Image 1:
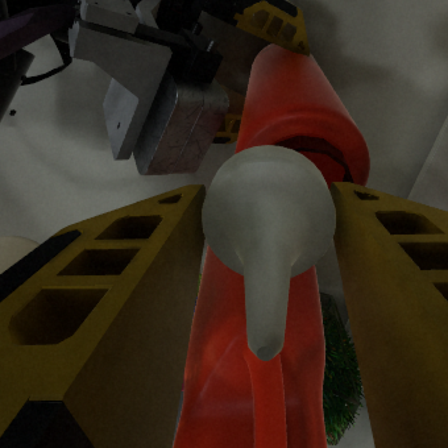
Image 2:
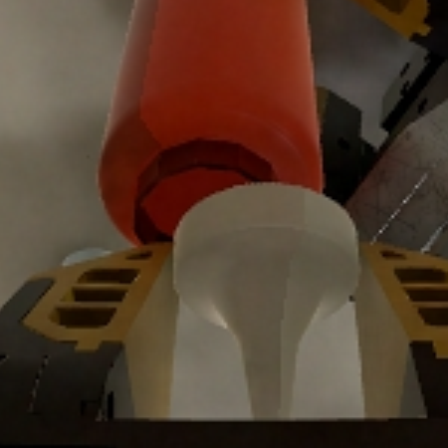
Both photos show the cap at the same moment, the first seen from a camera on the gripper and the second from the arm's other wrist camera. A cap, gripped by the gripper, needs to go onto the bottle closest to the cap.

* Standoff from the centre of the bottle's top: 5 mm
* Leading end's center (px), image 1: [268, 201]
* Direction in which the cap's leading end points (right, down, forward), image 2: [-0.05, -0.82, 0.58]
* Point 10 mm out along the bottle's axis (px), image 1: [309, 211]
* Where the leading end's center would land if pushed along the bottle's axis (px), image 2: [265, 223]
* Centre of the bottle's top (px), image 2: [208, 223]
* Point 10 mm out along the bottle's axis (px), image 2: [206, 253]
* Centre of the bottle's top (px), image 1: [305, 190]
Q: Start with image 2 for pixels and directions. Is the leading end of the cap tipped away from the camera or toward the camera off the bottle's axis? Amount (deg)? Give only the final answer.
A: Toward, 11°
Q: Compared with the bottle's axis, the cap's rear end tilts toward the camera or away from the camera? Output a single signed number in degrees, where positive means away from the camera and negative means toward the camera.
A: 11
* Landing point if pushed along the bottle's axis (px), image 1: [268, 191]
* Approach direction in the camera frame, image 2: [-0.04, -0.69, 0.72]
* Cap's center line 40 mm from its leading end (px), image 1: [266, 304]
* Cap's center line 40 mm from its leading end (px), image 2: [271, 400]
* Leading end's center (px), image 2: [265, 239]
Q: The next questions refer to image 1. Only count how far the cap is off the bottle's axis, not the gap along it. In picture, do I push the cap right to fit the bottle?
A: Yes
